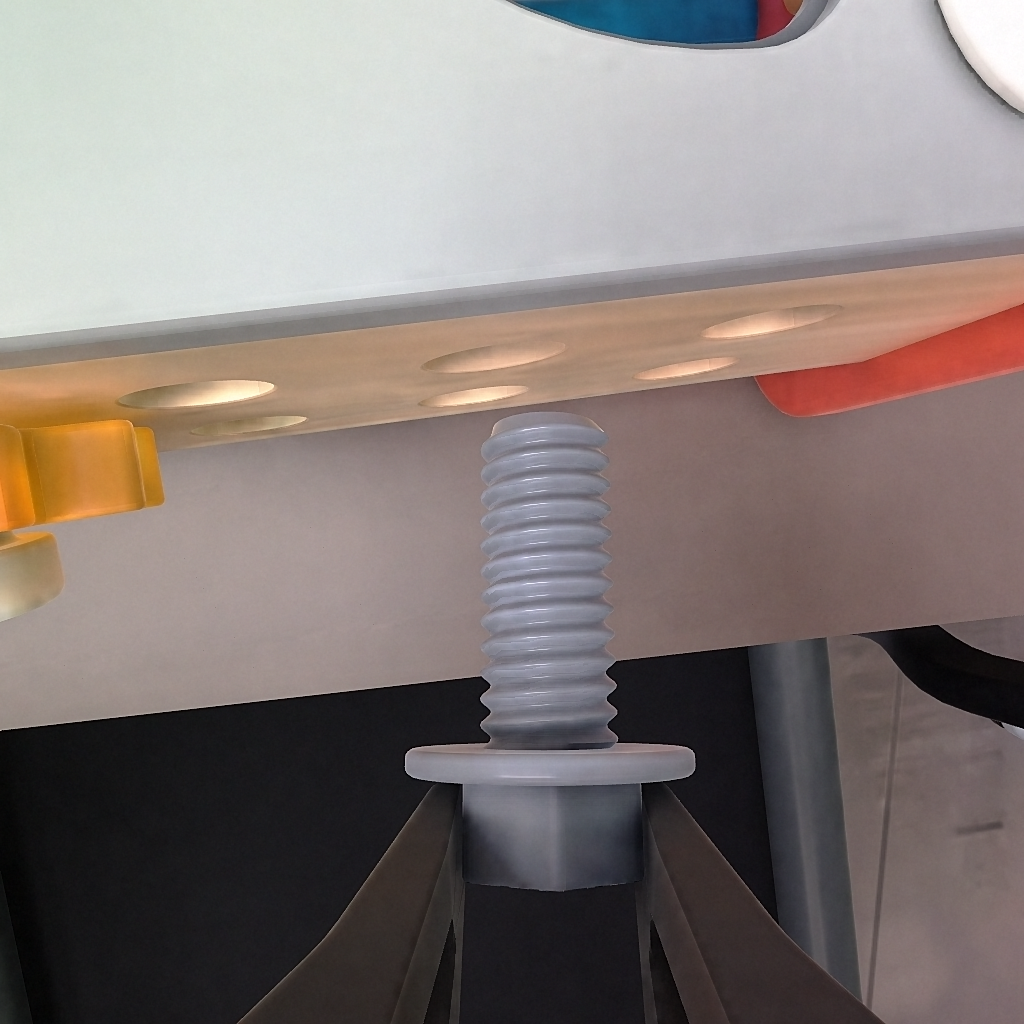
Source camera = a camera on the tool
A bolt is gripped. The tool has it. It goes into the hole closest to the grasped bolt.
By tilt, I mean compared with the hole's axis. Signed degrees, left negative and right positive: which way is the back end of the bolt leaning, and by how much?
-7°
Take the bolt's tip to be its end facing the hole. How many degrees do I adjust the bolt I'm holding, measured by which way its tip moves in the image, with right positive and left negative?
-7°
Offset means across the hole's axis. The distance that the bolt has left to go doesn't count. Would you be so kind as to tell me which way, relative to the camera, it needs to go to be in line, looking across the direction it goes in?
Toward the camera
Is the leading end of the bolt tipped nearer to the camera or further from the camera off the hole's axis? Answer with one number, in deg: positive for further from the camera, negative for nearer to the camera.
13
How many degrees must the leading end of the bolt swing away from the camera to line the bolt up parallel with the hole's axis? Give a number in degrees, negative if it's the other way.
-13
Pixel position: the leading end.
x=548, y=427
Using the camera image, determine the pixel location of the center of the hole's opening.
x=493, y=357
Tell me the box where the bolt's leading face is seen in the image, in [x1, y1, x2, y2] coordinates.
[490, 408, 605, 443]
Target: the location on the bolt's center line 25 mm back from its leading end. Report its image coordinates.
x=551, y=629
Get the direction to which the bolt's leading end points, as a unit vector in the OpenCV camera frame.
[-0.01, -0.98, 0.21]
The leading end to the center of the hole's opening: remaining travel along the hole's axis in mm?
9.0 mm
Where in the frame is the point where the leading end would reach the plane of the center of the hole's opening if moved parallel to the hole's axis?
x=538, y=355
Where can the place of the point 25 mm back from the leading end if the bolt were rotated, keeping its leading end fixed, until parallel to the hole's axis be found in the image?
x=576, y=626
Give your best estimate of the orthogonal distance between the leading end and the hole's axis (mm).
6.4
